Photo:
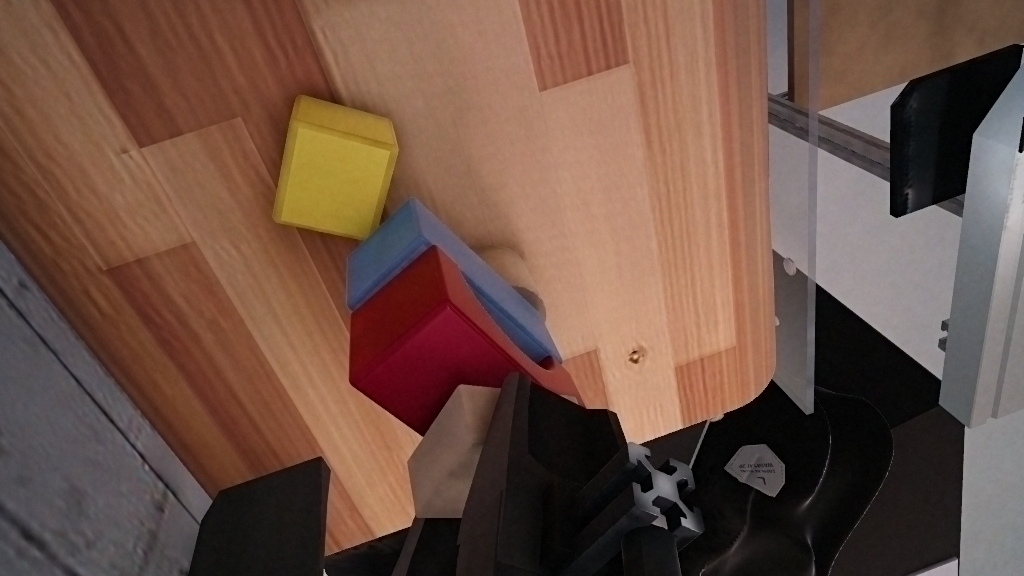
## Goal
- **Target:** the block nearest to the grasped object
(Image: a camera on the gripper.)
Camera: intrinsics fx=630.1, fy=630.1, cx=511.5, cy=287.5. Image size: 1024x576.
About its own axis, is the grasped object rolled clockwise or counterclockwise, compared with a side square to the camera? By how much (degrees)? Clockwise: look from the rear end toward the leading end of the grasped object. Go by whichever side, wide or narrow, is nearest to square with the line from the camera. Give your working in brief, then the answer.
Across its leading end, its midline runs from (430, 424) to (545, 432)
Square to the camera, that would run from (426, 447) to (554, 409)
So it's rolled about 35° clockwise
So: clockwise, 35°
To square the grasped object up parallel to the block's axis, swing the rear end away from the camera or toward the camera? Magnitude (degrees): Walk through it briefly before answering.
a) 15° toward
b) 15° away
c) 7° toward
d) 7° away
If it were straight, the grasped object would be seen about 44° from end-on
It's seen about 59° from end-on
Its rear end leans 59 - 44 = 15° away from the camera, so its leading end points toward the camera
So: a
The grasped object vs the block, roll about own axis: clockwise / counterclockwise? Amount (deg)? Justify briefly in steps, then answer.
Across its leading end, its midline runs from (430, 424) to (545, 432)
Matched to the block, that would run from (450, 406) to (526, 447)
So it's rolled about 27° counterclockwise
So: counterclockwise, 27°
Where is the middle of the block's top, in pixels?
(486, 416)
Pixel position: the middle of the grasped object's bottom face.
(490, 428)
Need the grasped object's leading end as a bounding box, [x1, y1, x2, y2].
[405, 382, 577, 465]
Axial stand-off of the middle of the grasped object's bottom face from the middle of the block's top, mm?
6.0 mm
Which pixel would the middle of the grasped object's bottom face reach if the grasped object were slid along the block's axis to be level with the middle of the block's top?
(486, 411)
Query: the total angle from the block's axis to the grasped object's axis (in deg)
15°
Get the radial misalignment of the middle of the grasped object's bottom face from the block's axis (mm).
1.6 mm
